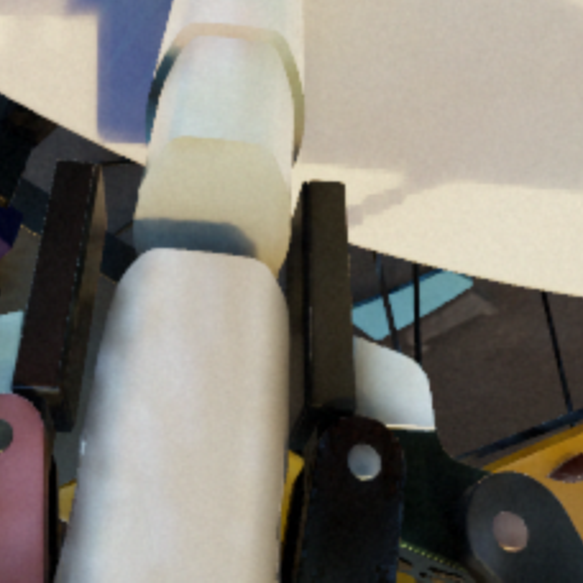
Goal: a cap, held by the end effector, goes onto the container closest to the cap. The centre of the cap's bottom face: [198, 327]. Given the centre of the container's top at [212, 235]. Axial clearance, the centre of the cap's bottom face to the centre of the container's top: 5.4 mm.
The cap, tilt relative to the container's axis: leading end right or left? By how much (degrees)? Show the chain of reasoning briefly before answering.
Leading end at [198, 327]
30 mm back along its center line: [174, 534]
If it were straight, that would be at [176, 520]
The difference has a component of 0.2 px left
At about 7.51 px/mm, that's 0.2 / 7.51 = 0.0 mm
Its rear end leans asin(0.0 / 30) = 0° that way
Answer: 0 deg

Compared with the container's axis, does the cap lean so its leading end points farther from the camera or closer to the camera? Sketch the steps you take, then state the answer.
If it were straight, the cap would be seen about 54° from end-on
It's seen about 63° from end-on
Its rear end leans 63 - 54 = 9° farther from the camera, so its leading end points closer to the camera
Answer: Closer

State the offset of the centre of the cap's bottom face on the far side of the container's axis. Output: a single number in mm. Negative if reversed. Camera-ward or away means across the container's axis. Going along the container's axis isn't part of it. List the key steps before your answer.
Leading end at [198, 327], container at [212, 235]
Gap along the axis ≈ 5.4 mm
Pushed straight on, it lands at [201, 299]
Its miss has a component of 64.8 px farther from the camera
Scale that way ≈ 4.11 px/mm
Offset = 64.8 / 4.11 = 15.8 mm
Answer: 15.8
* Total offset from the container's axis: 15.8 mm
